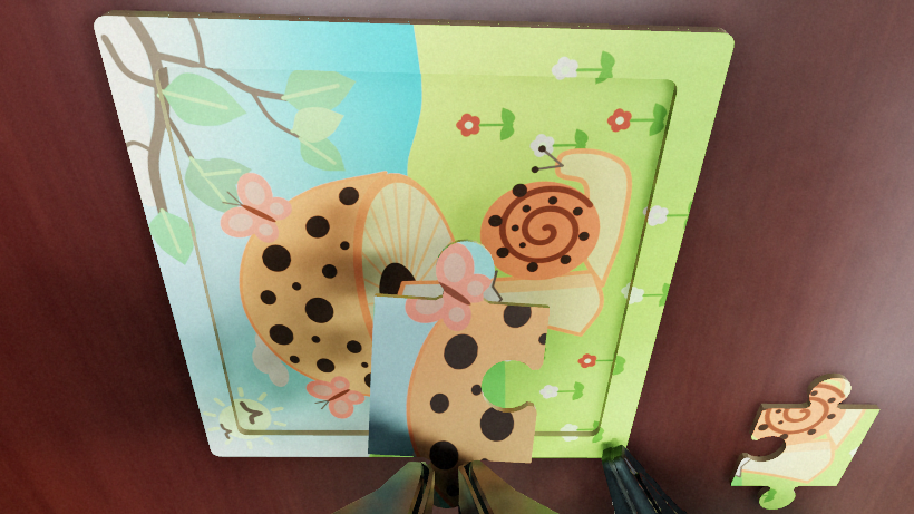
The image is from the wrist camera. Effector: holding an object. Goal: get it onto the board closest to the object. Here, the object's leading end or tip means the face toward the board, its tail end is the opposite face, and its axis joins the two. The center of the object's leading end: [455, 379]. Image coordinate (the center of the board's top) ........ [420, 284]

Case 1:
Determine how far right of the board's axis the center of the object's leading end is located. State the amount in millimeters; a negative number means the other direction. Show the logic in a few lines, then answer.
Leading end at [455, 379], board at [420, 284]
Gap along the axis ≈ 41.0 mm
Pushed straight on, it lands at [452, 283]
Its miss has a component of 32.3 px right
Scale that way ≈ 3.45 px/mm
Offset = 32.3 / 3.45 = 9.4 mm
Answer: 9.4
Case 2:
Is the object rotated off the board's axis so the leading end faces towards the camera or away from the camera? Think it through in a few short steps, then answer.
If it were straight, the object would be seen about 43° from end-on
It's seen about 23° from end-on
Its tail end leans 43 - 23 = 20° towards the camera, so its leading end points away from the camera
Answer: Away
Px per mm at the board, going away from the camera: 2.8
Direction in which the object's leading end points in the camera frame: [-0.03, -0.31, 0.95]
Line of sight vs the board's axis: 35°
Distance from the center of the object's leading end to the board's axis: 9.4 mm
